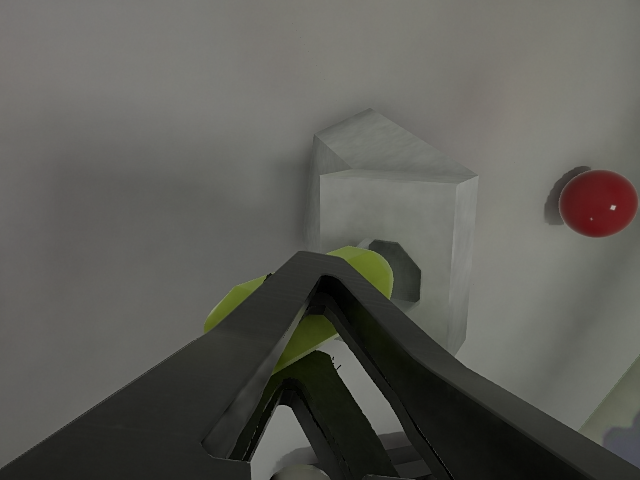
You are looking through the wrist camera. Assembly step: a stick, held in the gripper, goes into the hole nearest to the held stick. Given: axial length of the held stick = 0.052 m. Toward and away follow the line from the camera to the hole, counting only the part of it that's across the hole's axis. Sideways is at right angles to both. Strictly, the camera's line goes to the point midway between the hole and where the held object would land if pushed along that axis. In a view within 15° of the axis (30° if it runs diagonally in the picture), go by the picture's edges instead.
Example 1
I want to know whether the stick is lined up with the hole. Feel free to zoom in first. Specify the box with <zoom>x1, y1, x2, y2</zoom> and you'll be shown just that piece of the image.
<zoom>290, 160, 490, 360</zoom>
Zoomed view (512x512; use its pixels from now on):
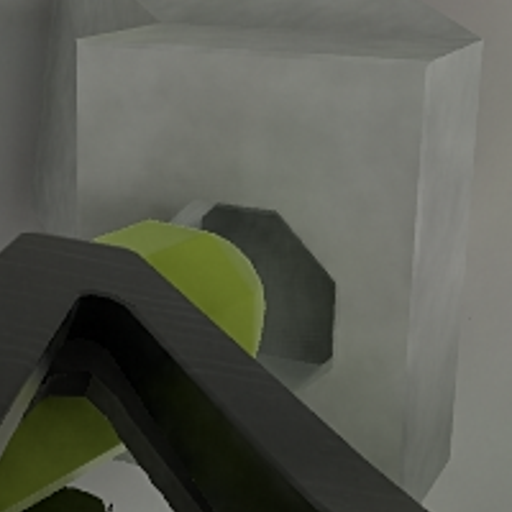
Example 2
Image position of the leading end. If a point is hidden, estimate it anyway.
(214, 293)
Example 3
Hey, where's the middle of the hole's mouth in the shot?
(231, 308)
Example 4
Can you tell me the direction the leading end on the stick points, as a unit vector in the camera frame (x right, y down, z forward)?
[0.65, -0.21, 0.73]
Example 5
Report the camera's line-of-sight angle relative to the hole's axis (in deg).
30°
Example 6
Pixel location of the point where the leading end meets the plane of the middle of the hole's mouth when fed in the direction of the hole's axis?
(219, 290)
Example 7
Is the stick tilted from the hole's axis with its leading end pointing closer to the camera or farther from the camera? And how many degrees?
closer, 7°
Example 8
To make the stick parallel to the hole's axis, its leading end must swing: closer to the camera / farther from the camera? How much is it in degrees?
farther, 7°
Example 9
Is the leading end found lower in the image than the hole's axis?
no
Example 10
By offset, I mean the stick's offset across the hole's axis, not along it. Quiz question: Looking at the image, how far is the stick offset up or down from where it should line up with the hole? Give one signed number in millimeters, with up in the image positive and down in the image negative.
+2.3 mm
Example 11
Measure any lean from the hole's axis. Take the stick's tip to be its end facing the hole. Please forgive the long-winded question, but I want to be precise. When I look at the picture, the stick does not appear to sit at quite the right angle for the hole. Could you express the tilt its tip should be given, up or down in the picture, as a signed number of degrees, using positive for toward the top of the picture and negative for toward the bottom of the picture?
+5°
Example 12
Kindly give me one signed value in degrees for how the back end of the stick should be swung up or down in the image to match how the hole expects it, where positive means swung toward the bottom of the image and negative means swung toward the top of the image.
+5°
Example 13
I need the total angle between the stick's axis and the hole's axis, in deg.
9°
